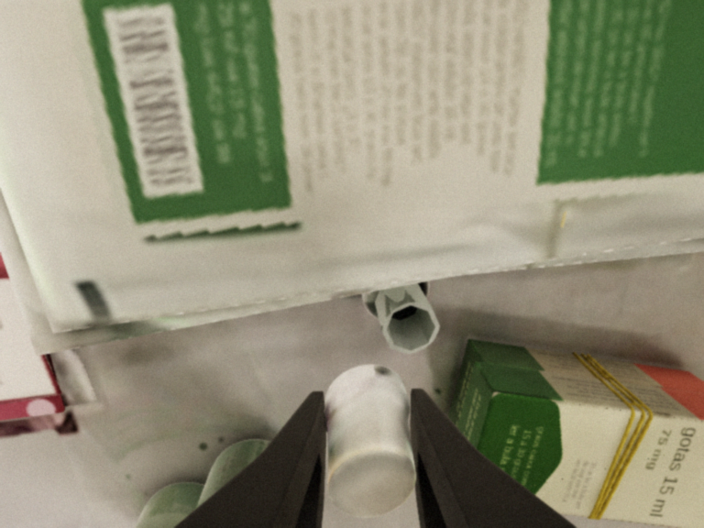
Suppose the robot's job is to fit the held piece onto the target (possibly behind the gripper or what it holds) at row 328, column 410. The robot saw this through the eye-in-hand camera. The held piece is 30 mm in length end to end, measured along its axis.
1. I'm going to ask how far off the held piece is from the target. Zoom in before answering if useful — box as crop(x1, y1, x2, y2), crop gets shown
crop(190, 228, 490, 528)
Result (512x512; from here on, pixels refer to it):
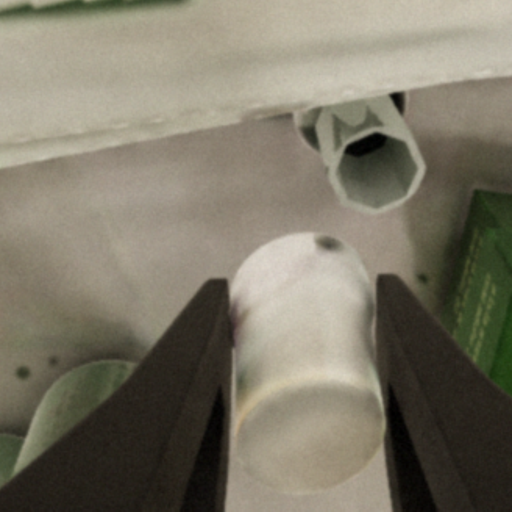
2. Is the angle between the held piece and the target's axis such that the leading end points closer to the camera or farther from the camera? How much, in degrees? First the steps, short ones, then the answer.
If it were straight, the held piece would be seen about 33° from end-on
It's seen about 35° from end-on
Its back end leans 35 - 33 = 2° farther from the camera, so its leading end points closer to the camera
So: Closer, 2 degrees
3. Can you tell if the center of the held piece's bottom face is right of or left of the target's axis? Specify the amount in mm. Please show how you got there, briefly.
Leading end at (298, 289), target at (376, 171)
Gap along the axis ≈ 18.5 mm
Pushed straight on, it lands at (293, 231)
Its miss has a component of 94.5 px left
Scale that way ≈ 5.66 px/mm
Offset = 94.5 / 5.66 = 16.7 mm
So: Left, 16.7 mm
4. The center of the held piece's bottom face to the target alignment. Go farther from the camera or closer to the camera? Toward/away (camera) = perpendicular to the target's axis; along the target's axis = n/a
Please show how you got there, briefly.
Leading end at (298, 289), target at (376, 171)
Gap along the axis ≈ 18.5 mm
Pushed straight on, it lands at (293, 231)
Its miss has a component of 40.9 px farther from the camera
Scale that way ≈ 5.15 px/mm
Offset = 40.9 / 5.15 = 7.9 mm
So: Closer
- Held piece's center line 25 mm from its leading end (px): (307, 411)
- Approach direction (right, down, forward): [-0.03, -0.27, 0.96]
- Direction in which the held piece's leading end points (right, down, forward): [-0.02, -0.32, 0.95]
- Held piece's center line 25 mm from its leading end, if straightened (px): (310, 403)
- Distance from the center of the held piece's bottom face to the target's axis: 18.5 mm
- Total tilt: 3 degrees
